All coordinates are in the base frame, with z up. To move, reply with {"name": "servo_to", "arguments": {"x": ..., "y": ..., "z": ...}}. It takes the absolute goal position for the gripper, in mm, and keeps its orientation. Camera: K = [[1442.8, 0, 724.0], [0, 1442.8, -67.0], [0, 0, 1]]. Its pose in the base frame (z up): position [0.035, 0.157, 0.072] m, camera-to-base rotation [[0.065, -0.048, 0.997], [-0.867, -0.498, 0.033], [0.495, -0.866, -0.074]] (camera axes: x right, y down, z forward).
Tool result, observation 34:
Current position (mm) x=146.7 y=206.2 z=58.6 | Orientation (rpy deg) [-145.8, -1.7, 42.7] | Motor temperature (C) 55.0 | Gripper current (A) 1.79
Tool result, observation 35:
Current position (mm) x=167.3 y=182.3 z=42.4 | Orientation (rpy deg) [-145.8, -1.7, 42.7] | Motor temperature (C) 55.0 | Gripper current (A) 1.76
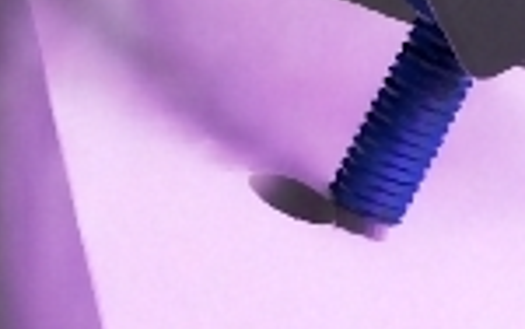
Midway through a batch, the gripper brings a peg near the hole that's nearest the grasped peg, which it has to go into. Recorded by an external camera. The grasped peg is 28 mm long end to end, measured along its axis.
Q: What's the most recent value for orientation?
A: [-145.8, -1.7, 42.7]
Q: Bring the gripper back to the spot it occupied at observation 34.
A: {"name": "servo_to", "arguments": {"x": 146.7, "y": 206.2, "z": 58.6}}
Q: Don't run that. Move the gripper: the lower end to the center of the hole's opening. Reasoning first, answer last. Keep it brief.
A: Now at x=167.3 y=182.3 z=42.4
Move by x=-2.1 y=6.0 z=-1.9
x: 167.3 - 2.1 = 165.2
y: 182.3 + 6.0 = 188.3
z: 42.4 - 1.9 = 40.5
Answer: {"name": "servo_to", "arguments": {"x": 165.2, "y": 188.3, "z": 40.5}}
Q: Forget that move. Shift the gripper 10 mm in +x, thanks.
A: {"name": "servo_to", "arguments": {"x": 177.3, "y": 182.3, "z": 42.4}}
